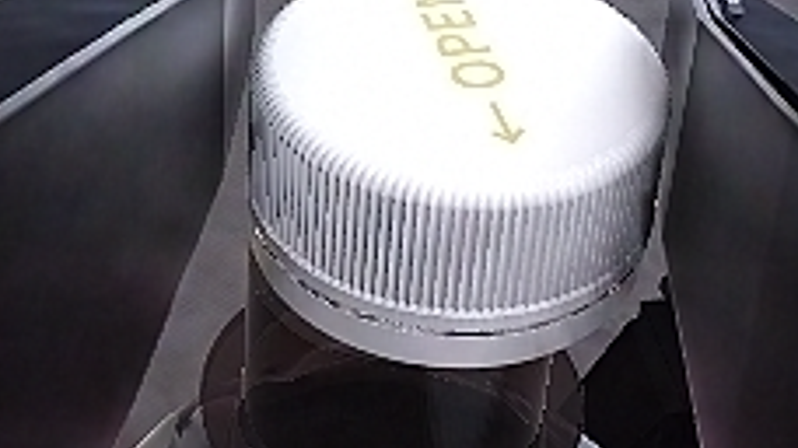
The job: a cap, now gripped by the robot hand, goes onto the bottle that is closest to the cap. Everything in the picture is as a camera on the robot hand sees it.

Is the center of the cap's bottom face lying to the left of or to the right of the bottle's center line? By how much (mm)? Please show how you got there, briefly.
Leading end at [447, 223], bottle at [408, 255]
Gap along the axis ≈ 3.6 mm
Pushed straight on, it lands at [443, 260]
Its miss has a component of 35.3 px to the right
Scale that way ≈ 12.93 px/mm
Offset = 35.3 / 12.93 = 2.7 mm
Answer: 2.7 mm right
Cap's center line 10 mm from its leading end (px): [458, 117]
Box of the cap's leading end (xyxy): [250, 106, 642, 370]
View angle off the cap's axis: 49°
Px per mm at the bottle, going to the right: 12.9
